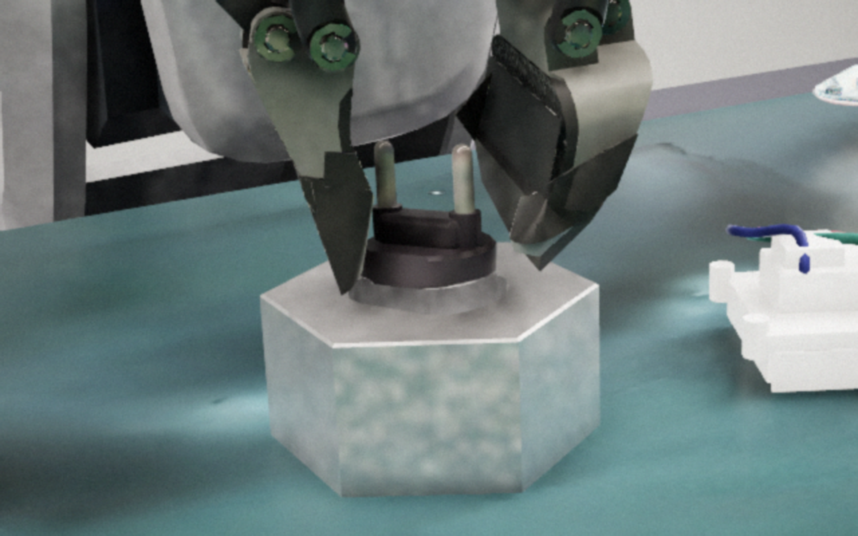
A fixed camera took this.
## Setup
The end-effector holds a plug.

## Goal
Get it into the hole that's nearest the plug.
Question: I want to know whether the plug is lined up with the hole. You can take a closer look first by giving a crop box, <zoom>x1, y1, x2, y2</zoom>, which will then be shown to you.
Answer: <zoom>270, 60, 550, 340</zoom>
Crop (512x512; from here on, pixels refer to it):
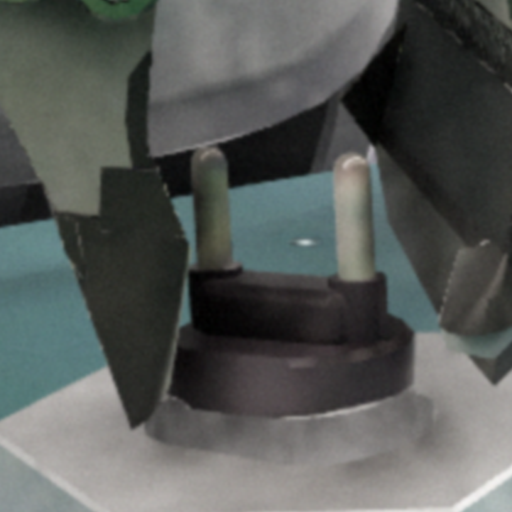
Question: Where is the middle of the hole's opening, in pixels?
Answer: (290, 416)
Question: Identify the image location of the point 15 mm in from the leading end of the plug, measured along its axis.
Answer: (284, 262)
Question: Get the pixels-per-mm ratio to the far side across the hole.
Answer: 2.9
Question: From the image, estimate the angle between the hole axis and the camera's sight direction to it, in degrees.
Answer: 71
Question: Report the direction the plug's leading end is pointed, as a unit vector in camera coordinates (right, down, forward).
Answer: [0.05, 0.97, 0.24]
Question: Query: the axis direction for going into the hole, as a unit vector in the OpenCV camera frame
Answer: [0.04, 0.95, 0.32]
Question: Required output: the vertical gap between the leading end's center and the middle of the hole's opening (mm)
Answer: 3.3
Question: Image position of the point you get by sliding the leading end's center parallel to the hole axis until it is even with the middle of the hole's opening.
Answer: (292, 416)
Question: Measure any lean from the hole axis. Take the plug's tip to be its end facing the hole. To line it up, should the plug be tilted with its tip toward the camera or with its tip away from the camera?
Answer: Tilt it 4° with its tip away from the camera.
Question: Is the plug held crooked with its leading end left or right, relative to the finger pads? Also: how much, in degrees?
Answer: 0°
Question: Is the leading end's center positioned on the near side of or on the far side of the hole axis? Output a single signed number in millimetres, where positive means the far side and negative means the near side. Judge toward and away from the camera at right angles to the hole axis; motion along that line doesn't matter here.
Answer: 0.0
